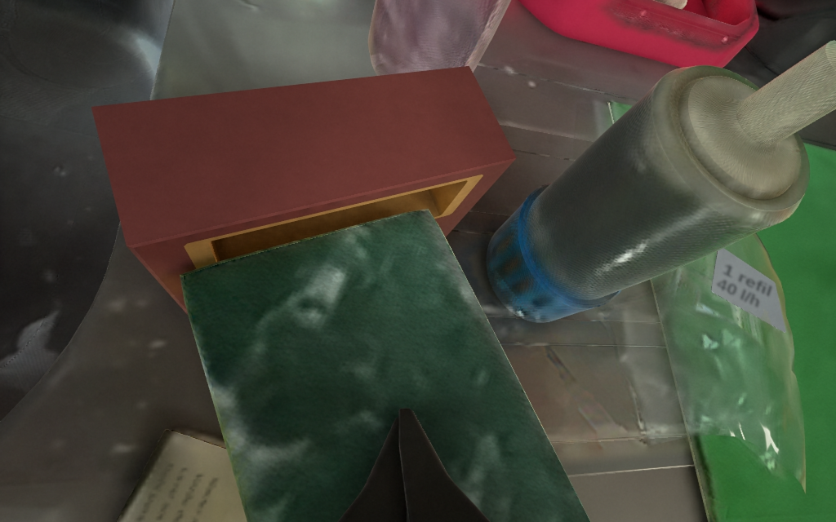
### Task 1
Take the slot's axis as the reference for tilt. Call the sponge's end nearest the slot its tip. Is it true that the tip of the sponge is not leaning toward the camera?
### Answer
Yes
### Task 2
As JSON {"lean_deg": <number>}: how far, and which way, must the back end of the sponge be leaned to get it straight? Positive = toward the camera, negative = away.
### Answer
{"lean_deg": -4}
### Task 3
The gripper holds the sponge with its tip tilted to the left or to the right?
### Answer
The tip is tilted to the left.
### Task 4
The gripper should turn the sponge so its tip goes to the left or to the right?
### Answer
So the tip goes to the right.
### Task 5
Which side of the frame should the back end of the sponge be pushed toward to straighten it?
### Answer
Left
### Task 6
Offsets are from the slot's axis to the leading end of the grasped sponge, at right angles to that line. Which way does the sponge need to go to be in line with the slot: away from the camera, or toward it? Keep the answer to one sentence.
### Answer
It needs to go toward the camera.
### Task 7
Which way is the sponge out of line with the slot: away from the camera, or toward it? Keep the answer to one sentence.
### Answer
It is out of line away from the camera.
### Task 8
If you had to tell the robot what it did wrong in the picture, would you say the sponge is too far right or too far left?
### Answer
I'd say it's too far left.
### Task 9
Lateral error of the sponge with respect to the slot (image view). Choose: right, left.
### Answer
Left
